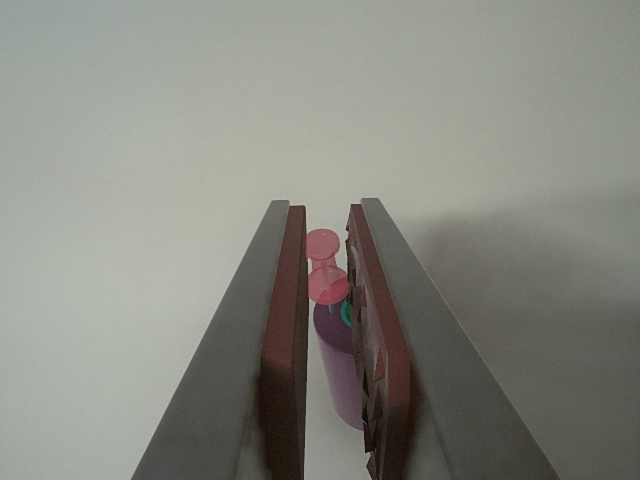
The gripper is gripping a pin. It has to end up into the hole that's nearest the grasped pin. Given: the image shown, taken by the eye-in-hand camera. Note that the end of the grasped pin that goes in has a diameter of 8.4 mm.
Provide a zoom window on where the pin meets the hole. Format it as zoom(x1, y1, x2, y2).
zoom(200, 160, 420, 380)
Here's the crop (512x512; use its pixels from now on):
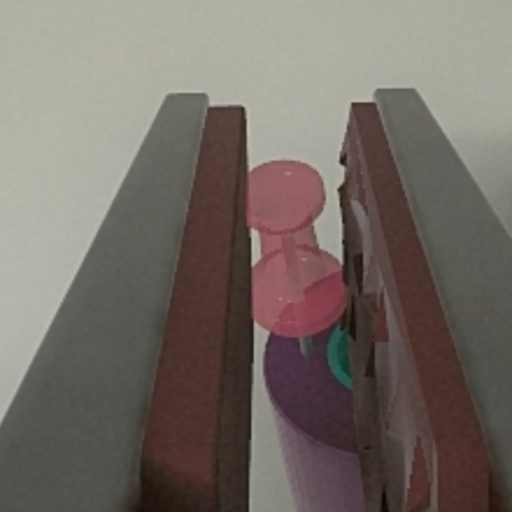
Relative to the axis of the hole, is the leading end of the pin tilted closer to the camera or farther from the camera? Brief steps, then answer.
If it were straight, the pin would be seen about 39° from end-on
It's seen about 35° from end-on
Its back end leans 39 - 35 = 4° closer to the camera, so its leading end points farther from the camera
Final answer: Farther
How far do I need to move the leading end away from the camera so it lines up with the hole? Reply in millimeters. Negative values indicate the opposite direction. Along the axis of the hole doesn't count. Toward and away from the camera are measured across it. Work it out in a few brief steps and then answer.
Leading end at (309, 365), hole at (385, 349)
Gap along the axis ≈ 2.5 mm
Pushed straight in, it lands at (312, 382)
Its miss has a component of 23.7 px closer to the camera
Scale that way ≈ 8.22 px/mm
Offset = 23.7 / 8.22 = 2.9 mm
Final answer: 2.9
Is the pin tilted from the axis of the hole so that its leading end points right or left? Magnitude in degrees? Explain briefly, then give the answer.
Leading end at (309, 365)
20 mm back along its center line: (284, 221)
If it were straight, that would be at (282, 209)
The difference has a component of 1.7 px right
At about 12.52 px/mm, that's 1.7 / 12.52 = 0.1 mm
Its back end leans asin(0.1 / 20) = 0° that way
Final answer: 0°
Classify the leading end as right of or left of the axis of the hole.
Left
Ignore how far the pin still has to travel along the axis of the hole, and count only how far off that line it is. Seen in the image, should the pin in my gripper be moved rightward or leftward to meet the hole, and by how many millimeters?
Rightward, 7.4 mm
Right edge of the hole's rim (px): (433, 343)
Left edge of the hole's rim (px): (336, 355)
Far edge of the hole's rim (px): (378, 313)
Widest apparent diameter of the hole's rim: 98 px
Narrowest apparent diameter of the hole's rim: 76 px
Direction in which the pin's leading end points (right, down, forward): [0.12, 0.71, 0.69]
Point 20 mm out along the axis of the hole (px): (371, 197)
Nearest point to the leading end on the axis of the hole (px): (383, 333)
